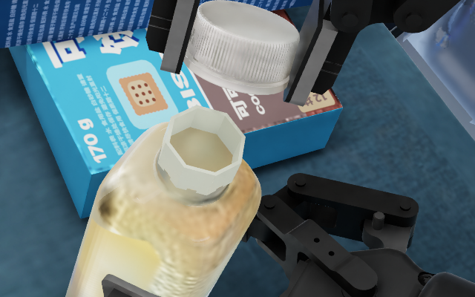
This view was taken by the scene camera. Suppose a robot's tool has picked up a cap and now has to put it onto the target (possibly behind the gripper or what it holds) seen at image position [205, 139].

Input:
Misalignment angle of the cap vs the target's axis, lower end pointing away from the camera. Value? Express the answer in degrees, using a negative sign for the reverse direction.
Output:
-27.7
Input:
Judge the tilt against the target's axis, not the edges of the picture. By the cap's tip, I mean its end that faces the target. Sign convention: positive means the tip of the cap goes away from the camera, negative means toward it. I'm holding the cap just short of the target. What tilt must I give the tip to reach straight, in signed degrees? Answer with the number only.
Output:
27.7
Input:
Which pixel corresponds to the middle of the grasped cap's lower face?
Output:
(235, 69)
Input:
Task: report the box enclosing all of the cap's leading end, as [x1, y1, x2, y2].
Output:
[182, 45, 287, 95]
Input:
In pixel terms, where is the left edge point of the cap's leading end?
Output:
(183, 53)
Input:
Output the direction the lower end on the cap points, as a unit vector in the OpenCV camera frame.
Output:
[-0.26, 0.86, 0.44]
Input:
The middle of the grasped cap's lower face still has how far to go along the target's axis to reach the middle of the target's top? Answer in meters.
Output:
0.0432 m
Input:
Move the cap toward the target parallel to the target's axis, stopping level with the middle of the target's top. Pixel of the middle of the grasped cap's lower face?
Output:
(205, 138)
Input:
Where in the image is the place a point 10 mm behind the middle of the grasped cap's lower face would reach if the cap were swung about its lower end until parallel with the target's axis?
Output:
(243, 51)
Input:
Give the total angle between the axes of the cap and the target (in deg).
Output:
28.4
